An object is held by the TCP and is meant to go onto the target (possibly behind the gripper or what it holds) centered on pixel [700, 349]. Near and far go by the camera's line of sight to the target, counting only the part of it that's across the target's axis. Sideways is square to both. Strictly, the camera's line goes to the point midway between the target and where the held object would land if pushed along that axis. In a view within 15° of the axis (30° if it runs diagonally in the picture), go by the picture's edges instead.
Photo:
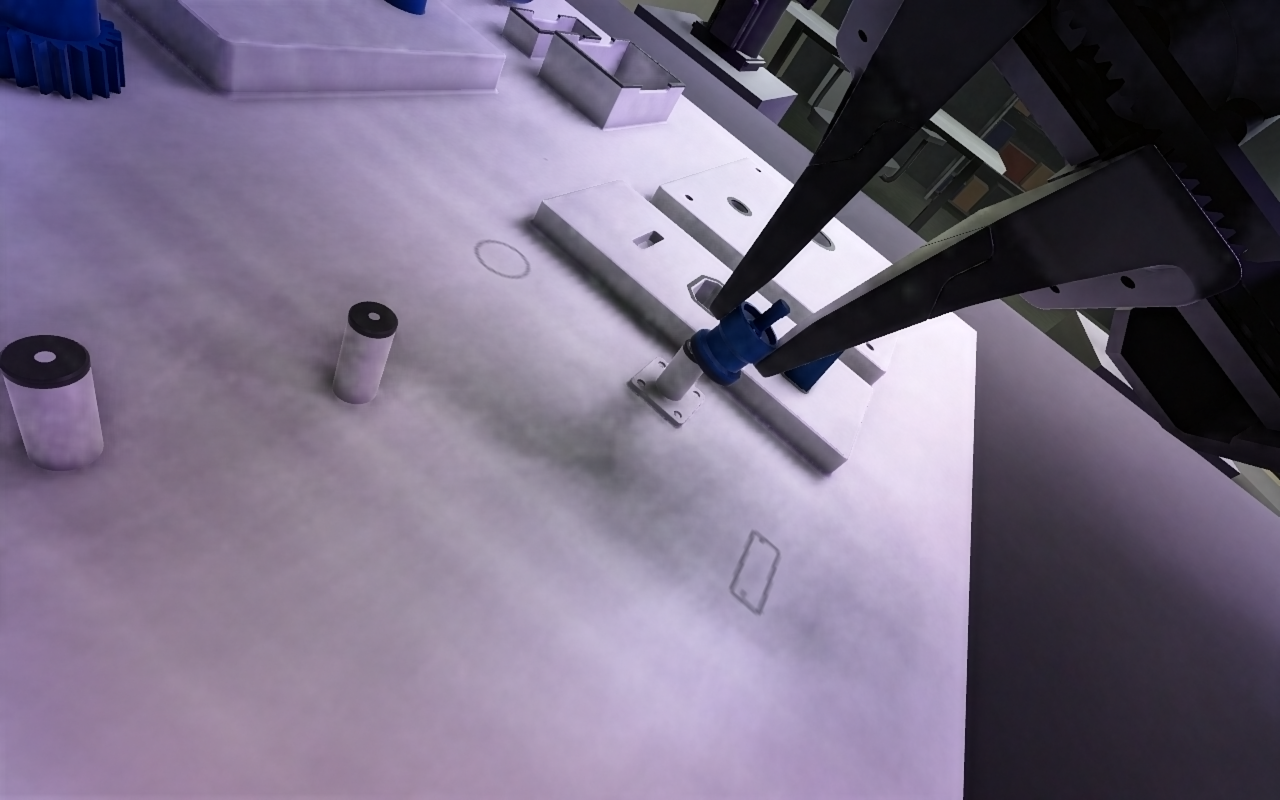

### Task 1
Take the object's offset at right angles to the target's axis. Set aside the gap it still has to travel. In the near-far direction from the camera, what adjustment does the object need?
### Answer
Move it farther from the camera.

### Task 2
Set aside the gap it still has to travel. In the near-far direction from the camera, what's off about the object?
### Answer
It's too near the camera.

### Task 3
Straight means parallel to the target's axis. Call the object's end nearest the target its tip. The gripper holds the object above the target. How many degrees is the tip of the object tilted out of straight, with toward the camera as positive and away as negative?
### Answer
+7°

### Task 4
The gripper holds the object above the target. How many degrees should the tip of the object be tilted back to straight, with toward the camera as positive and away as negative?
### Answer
-7°

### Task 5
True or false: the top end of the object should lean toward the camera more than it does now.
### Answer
True

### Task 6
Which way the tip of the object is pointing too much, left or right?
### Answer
It points too much to the left.

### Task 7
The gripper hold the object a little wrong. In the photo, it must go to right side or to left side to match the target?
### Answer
Left side

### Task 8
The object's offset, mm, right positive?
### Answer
3.7 mm
